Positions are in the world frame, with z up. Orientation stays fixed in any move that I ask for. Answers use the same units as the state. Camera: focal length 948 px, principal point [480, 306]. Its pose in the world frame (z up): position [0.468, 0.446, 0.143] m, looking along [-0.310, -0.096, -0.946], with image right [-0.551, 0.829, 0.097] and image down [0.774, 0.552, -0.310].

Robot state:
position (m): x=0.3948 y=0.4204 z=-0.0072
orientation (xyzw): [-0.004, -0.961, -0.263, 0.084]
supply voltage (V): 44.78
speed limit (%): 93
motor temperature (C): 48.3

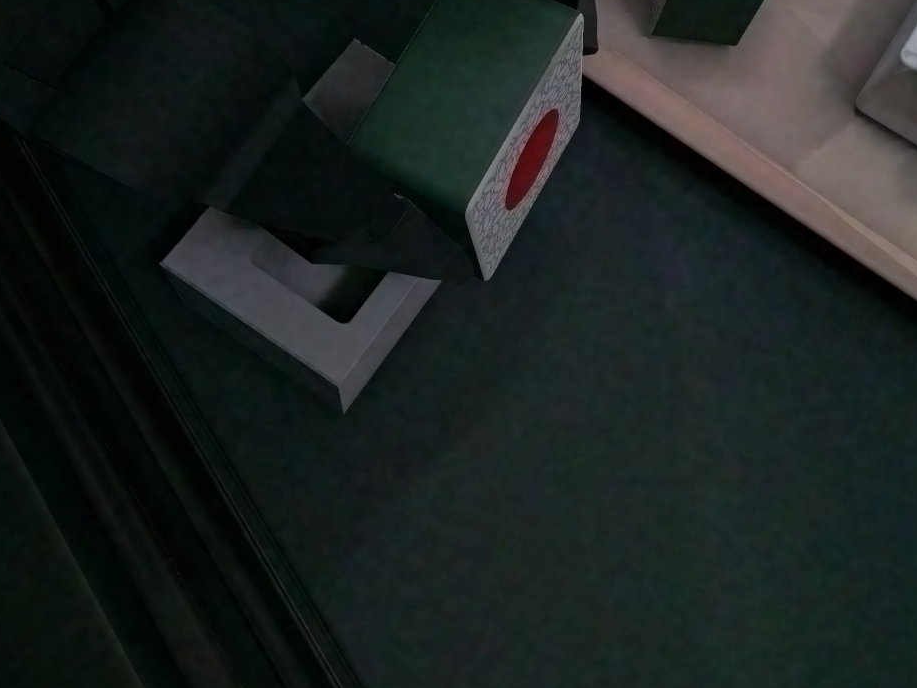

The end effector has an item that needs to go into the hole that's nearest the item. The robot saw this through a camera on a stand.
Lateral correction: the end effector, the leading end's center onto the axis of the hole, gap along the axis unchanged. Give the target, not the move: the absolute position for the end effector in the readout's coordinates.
x=0.4135 y=0.4033 z=-0.0072

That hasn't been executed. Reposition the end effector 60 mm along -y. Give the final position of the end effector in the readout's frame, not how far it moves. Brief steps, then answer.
Now at x=0.3948 y=0.4204 z=-0.0072
Move by x=0.0000 y=-0.0600 z=0.0000
x: 0.3948 + 0.0000 = 0.3948
y: 0.4204 - 0.0600 = 0.3604
z: -0.0072 + 0.0000 = -0.0072
Answer: x=0.3948 y=0.3604 z=-0.0072
